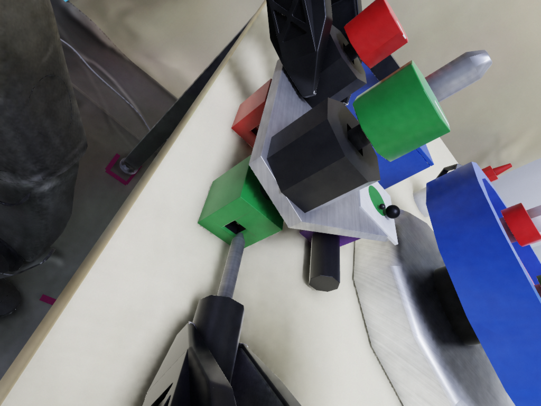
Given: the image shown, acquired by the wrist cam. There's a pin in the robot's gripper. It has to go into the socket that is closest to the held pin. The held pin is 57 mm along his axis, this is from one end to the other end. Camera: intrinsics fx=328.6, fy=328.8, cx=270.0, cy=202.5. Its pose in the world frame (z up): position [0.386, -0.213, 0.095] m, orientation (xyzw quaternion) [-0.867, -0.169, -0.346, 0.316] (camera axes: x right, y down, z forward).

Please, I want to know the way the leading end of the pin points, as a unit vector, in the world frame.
[0.06, 1.00, 0.02]
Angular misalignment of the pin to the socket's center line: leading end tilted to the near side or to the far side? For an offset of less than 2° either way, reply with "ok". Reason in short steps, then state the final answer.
If it were straight, the pin would be seen about 53° from end-on
It's seen about 53° from end-on
Its rear end leans 53 - 53 = 0°
Final answer: ok
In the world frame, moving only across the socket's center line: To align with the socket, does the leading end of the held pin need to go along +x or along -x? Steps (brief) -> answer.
Move right ≈ -2.5 mm, along [0.85, -0.07, 0.53]
Move to the far side ≈ 1.5 mm, along [0.53, -0.02, -0.85]
x: -2.5 × 0.85 + 1.5 × 0.53 = -1.3 mm
Final answer: -x
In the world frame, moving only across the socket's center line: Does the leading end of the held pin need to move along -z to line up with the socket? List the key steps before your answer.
Move right ≈ -2.5 mm, along [0.85, -0.07, 0.53]
Move to the far side ≈ 1.5 mm, along [0.53, -0.02, -0.85]
z: -2.5 × 0.53 + 1.5 × -0.85 = -2.6 mm
Final answer: yes
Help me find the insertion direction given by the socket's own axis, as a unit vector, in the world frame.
[0.07, 1.00, 0.02]
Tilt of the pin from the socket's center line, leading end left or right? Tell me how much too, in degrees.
0°
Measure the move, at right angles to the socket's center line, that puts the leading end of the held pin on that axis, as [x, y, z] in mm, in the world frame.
[-1.3, 0.2, -2.6]
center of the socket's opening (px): (234,228)
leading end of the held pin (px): (240,233)
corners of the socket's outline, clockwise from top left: (223,227), (234,221), (246,229), (235,235)
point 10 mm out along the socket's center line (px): (229,249)
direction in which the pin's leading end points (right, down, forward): [0.13, -0.72, 0.68]
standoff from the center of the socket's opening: 2.7 mm
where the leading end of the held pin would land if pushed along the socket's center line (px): (242,227)
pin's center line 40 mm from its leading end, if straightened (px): (213,339)
